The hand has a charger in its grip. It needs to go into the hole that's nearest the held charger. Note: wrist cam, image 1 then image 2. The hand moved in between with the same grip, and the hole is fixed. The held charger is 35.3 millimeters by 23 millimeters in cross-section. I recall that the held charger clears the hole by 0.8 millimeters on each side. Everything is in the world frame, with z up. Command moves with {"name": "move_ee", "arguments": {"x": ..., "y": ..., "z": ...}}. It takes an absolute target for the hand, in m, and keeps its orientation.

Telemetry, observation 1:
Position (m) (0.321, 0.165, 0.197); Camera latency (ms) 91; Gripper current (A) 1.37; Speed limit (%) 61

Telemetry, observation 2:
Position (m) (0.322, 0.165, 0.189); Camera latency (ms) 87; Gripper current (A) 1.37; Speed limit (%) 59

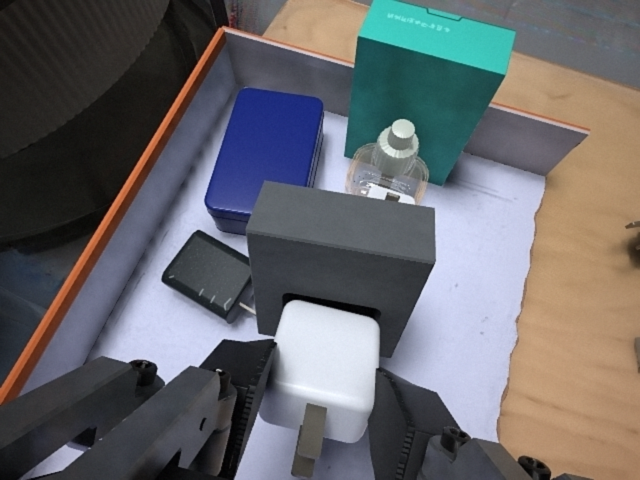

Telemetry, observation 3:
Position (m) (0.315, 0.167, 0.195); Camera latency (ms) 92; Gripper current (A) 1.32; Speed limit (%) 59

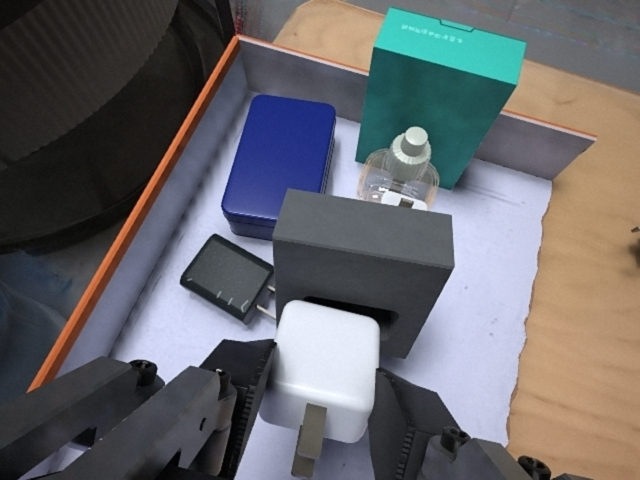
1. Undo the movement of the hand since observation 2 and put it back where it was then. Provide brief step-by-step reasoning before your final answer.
Now at (0.315, 0.167, 0.195)
Move by (0.007, -0.002, -0.006)
x: 0.315 + 0.007 = 0.322
y: 0.167 - 0.002 = 0.165
z: 0.195 - 0.006 = 0.189
So: {"name": "move_ee", "arguments": {"x": 0.322, "y": 0.165, "z": 0.189}}

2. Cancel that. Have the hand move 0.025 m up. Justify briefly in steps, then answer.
Now at (0.315, 0.167, 0.195)
Move by (0.000, 0.000, 0.025)
x: 0.315 + 0.000 = 0.315
y: 0.167 + 0.000 = 0.167
z: 0.195 + 0.025 = 0.220
So: {"name": "move_ee", "arguments": {"x": 0.315, "y": 0.167, "z": 0.220}}
